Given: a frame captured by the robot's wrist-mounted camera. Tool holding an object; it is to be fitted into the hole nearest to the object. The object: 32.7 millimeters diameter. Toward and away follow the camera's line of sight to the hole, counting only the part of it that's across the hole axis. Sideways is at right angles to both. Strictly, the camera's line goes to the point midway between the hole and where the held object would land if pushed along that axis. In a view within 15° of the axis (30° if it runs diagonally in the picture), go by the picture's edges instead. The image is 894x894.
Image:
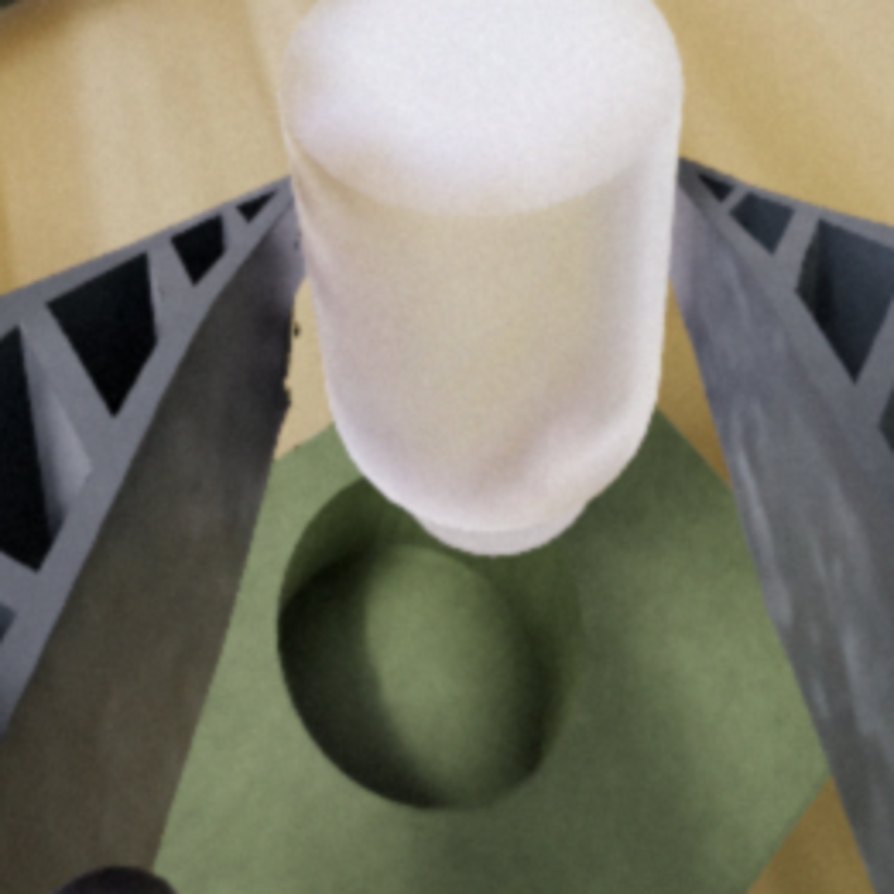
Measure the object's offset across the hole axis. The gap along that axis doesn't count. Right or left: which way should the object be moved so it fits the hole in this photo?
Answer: right
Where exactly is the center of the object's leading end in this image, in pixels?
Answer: (497, 446)
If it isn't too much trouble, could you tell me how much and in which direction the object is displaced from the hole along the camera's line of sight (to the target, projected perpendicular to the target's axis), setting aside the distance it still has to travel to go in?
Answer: 1 mm away from the camera
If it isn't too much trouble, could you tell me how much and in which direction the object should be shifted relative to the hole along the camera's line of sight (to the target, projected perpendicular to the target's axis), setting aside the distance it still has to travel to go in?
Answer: 1 mm toward the camera
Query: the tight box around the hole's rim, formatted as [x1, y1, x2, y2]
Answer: [277, 463, 585, 809]
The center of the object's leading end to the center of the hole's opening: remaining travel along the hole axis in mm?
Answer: 32 mm
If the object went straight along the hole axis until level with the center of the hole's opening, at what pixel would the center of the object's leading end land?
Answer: (434, 602)
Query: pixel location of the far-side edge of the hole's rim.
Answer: (489, 479)
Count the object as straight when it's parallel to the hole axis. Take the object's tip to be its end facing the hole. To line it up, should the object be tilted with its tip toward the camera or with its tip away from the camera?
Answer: Tilt it 7.1° with its tip toward the camera.
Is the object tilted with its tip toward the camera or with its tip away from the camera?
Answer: It's tilted 7.1° with its tip away from the camera.
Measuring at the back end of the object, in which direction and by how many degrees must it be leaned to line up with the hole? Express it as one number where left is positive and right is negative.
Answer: -13.4°
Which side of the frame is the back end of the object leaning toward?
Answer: Left
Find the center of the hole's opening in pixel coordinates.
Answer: (434, 616)
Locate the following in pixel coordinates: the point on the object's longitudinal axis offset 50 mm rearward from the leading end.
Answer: (482, 103)
